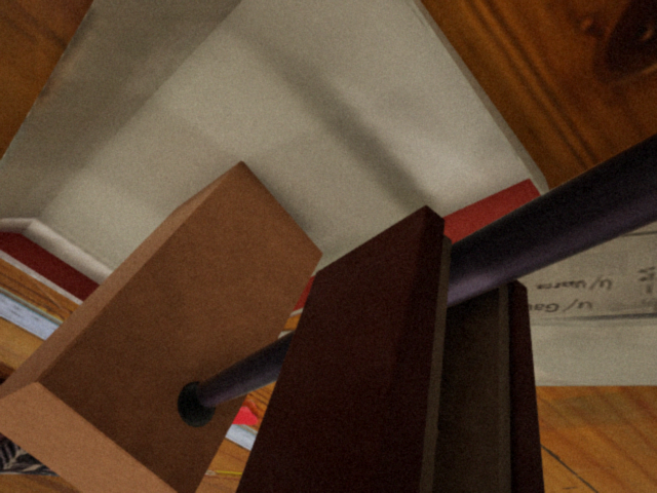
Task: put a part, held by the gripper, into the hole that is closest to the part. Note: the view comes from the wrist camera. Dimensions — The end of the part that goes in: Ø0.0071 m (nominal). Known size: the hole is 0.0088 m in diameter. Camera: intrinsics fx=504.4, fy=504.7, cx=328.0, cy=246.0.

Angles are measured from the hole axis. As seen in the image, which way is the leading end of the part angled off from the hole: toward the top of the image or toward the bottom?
bottom
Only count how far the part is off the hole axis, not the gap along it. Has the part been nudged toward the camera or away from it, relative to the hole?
Away from it
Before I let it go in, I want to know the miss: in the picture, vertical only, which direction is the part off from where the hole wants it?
Up
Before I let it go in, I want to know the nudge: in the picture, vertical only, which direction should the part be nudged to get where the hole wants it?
Down
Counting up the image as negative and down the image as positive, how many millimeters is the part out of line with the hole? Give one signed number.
-2 mm
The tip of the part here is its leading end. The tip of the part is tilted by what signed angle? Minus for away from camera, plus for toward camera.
-6.7°
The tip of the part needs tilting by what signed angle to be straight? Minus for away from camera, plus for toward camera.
+6.7°
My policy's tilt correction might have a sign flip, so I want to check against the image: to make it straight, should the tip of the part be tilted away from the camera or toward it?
The tip should be tilted toward the camera.
